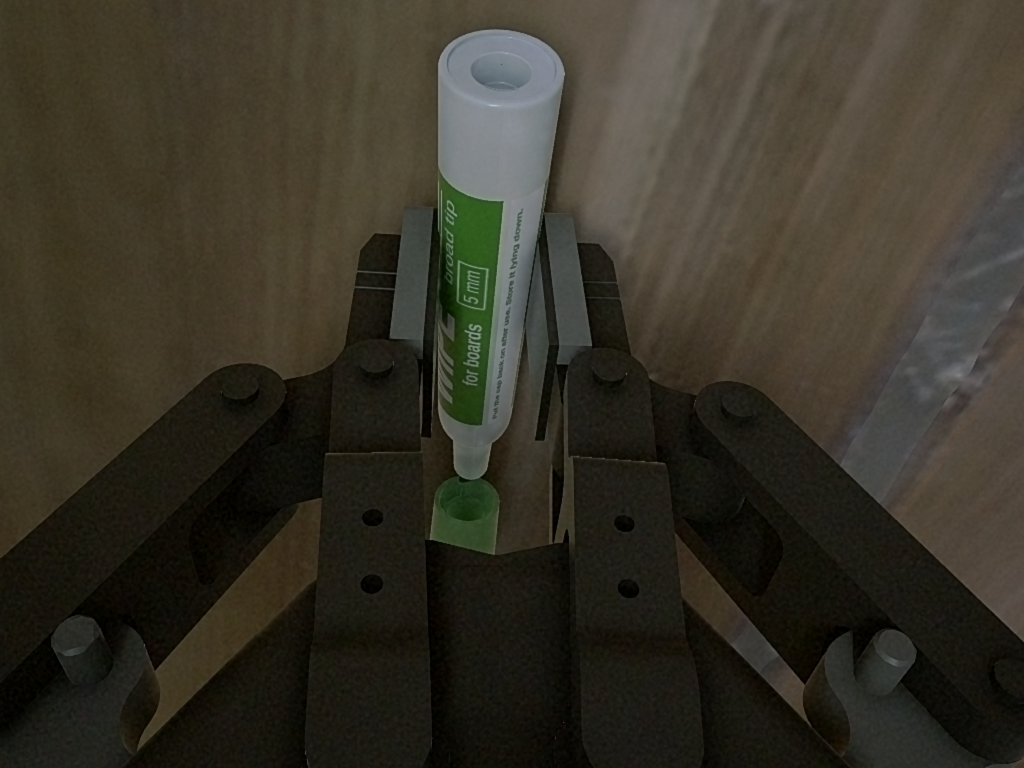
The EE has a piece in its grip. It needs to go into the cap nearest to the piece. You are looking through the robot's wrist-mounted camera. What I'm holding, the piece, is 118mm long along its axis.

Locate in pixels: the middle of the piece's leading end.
(465, 480)
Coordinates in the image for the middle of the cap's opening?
(467, 499)
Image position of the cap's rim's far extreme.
(469, 478)
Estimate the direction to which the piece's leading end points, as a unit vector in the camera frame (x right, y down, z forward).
[-0.08, 0.59, 0.80]
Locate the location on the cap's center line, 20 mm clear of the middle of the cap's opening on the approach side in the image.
(473, 440)
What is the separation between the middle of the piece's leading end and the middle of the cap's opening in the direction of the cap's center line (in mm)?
0.5
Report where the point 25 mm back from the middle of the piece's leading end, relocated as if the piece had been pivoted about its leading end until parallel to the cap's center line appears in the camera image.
(473, 406)
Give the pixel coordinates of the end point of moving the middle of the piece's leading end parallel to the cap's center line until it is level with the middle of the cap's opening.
(465, 482)
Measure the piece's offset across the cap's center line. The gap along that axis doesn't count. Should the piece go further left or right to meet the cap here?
right
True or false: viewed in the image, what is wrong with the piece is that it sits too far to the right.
False
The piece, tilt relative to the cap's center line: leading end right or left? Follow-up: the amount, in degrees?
1° right
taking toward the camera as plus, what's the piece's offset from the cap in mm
-5.4 mm
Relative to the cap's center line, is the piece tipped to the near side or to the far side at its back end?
Near side
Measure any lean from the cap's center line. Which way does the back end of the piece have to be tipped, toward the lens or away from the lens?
Away from the lens
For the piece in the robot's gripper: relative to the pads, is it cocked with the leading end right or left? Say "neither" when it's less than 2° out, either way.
neither
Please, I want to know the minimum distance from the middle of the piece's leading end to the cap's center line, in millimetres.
5.5
